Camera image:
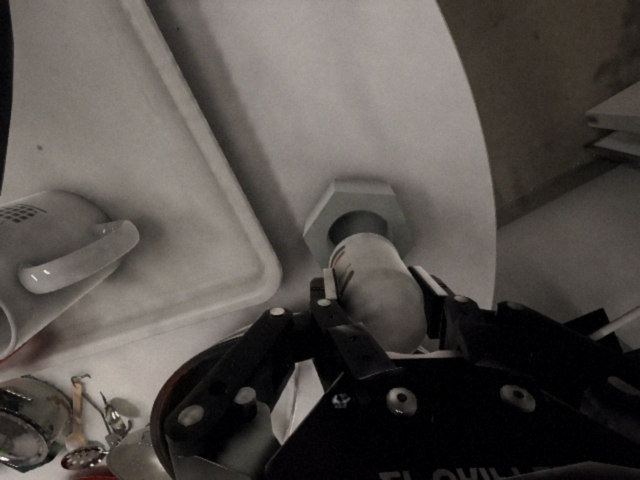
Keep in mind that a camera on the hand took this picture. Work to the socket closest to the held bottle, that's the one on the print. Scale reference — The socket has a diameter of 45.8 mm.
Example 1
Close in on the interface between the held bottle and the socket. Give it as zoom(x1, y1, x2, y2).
zoom(200, 170, 450, 420)
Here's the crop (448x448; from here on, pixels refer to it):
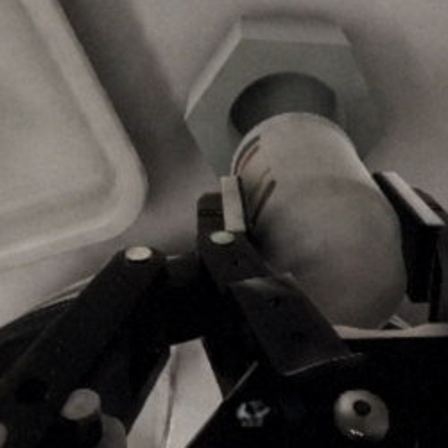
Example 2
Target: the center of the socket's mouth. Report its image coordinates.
(285, 127)
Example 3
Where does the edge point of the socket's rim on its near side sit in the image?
(276, 73)
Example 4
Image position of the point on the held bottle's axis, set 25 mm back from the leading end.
(307, 204)
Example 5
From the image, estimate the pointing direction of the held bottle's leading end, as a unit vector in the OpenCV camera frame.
[-0.03, -0.30, 0.95]
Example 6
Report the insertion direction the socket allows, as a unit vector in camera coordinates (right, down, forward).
[0.04, -0.43, 0.90]
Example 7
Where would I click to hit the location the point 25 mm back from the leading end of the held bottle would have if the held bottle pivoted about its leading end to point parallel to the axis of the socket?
(301, 213)
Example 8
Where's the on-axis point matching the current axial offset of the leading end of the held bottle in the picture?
(291, 161)
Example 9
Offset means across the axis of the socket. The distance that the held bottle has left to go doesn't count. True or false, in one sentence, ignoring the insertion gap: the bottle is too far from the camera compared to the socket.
True, it is too far from the camera.
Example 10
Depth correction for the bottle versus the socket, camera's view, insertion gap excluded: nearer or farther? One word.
nearer
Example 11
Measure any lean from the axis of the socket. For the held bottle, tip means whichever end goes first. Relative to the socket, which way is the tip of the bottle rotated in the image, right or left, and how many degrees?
Left, 6 degrees
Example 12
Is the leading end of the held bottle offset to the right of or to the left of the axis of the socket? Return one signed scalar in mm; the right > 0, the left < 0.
0.2
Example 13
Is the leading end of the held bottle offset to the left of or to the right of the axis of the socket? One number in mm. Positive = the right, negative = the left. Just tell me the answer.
0.2
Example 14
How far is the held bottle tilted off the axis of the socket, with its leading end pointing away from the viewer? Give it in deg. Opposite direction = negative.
7
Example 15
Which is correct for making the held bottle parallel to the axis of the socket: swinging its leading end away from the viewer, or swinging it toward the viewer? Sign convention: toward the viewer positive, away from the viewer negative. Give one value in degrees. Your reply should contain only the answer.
7
